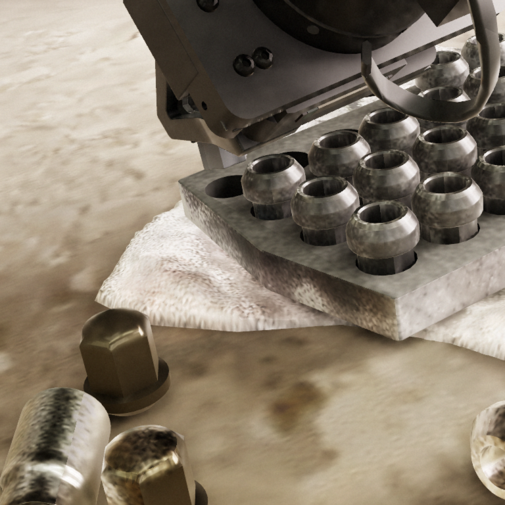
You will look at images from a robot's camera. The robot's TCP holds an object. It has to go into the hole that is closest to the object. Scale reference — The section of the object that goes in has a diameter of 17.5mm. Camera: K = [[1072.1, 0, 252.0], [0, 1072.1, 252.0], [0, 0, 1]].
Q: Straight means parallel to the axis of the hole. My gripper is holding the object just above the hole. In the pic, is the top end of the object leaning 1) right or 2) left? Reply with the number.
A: 2

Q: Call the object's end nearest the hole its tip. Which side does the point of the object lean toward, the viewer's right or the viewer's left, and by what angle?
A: The viewer's right, 4°

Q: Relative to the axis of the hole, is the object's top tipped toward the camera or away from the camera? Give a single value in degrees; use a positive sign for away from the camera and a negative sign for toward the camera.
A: 7

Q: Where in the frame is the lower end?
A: (226, 161)

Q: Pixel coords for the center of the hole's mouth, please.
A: (230, 186)

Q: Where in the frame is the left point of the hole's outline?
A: (204, 191)

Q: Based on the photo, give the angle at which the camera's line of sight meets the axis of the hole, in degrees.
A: 66

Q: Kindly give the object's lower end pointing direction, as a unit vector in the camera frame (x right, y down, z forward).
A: [0.23, 0.91, 0.35]

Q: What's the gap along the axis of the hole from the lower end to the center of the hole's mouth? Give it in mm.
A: 9.7 mm

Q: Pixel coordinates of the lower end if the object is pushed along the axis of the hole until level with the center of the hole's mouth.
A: (230, 186)

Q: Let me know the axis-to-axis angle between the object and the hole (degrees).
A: 8
